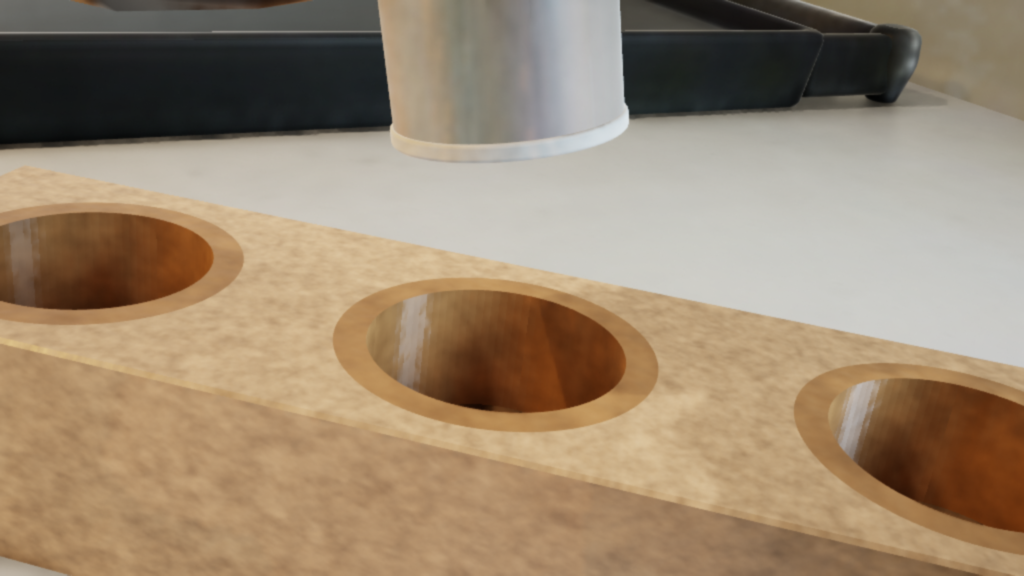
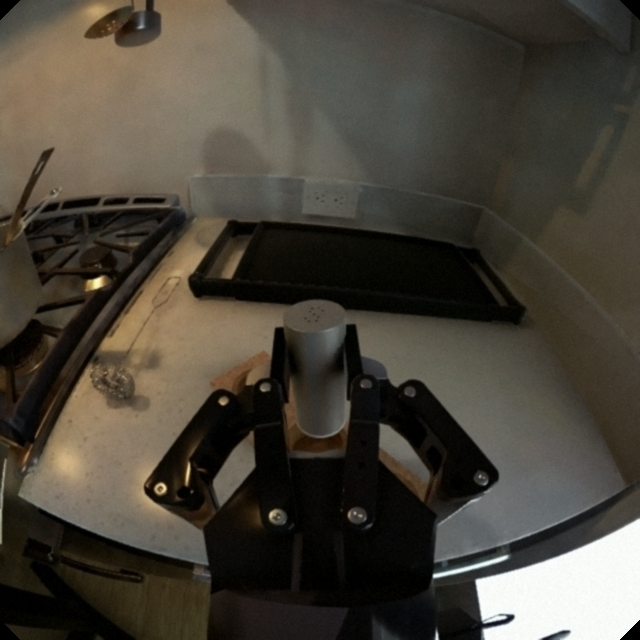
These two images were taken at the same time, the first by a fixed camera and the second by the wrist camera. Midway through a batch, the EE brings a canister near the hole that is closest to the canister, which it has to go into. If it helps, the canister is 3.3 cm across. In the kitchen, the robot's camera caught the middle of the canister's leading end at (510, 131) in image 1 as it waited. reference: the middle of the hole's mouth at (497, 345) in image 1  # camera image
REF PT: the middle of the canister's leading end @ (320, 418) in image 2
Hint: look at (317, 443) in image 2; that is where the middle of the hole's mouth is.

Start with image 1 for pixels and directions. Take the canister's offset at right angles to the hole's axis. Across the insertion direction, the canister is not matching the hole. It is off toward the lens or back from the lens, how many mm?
Back from the lens, 1.6 mm.
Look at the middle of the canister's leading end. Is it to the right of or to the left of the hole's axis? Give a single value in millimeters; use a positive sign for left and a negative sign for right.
1.7
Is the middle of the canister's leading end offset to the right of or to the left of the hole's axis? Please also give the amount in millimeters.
left, 1.7 mm
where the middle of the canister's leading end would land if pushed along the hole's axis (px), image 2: (316, 440)
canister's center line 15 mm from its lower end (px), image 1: (500, 21)
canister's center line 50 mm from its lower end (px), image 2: (317, 360)
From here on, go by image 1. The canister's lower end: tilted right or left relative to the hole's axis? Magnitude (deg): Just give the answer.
right, 11°
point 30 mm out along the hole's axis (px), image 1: (520, 151)
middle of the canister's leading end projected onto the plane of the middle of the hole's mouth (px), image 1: (486, 338)
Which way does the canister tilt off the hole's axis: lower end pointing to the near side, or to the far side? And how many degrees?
near side, 2°
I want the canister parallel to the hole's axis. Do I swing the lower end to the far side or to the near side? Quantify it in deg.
far side, 2°
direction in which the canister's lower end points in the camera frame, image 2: [0.05, 0.85, 0.52]
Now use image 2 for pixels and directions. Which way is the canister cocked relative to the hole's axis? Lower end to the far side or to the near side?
near side
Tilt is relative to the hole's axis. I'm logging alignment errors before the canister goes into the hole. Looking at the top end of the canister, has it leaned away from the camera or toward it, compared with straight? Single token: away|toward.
away
